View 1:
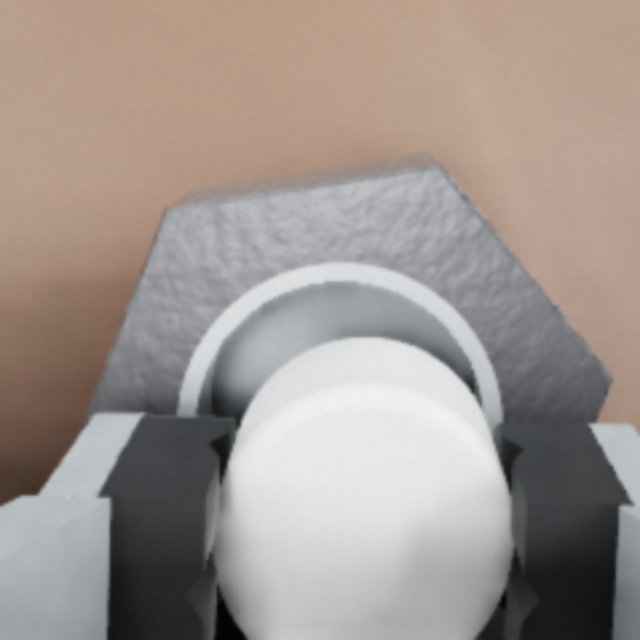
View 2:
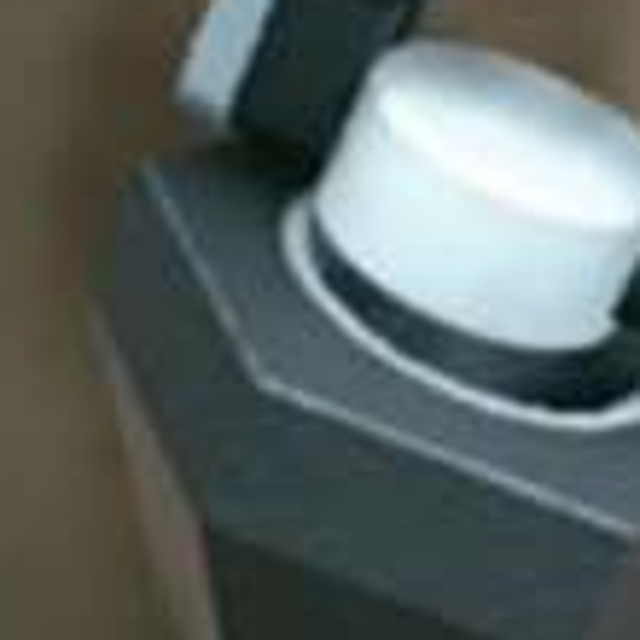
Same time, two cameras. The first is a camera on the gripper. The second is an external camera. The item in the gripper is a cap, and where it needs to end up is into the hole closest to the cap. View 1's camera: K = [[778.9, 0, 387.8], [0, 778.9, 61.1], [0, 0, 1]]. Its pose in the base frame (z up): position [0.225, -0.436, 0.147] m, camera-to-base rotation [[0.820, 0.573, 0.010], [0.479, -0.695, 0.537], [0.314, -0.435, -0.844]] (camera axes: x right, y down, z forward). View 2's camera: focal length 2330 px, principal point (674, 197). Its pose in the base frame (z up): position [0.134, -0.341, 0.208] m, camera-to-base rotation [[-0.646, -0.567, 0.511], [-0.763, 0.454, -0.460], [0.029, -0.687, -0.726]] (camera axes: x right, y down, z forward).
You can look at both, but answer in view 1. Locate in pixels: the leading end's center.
(364, 465)
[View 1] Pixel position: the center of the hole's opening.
(340, 425)
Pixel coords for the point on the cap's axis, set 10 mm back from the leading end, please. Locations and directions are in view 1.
(364, 517)
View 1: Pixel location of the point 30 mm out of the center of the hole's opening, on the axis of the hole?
(322, 606)
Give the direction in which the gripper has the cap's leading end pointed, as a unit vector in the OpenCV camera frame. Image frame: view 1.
[-0.03, -0.01, 1.00]
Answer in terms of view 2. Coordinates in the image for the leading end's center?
(469, 256)
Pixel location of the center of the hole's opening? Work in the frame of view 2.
(482, 296)
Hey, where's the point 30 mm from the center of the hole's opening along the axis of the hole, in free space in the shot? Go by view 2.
(622, 8)
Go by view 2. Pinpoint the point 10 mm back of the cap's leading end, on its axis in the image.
(512, 163)
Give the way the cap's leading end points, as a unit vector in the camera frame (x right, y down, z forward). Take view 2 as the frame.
[-0.41, 0.83, 0.37]
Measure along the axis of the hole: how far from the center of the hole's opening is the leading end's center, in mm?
1.0 mm
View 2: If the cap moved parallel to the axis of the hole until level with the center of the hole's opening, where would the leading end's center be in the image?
(464, 265)
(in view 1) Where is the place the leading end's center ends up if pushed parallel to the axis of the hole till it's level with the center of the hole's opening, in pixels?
(364, 460)
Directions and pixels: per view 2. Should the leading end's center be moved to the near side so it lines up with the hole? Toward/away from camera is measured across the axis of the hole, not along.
yes
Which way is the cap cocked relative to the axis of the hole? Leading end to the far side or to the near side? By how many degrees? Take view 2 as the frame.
near side, 1°
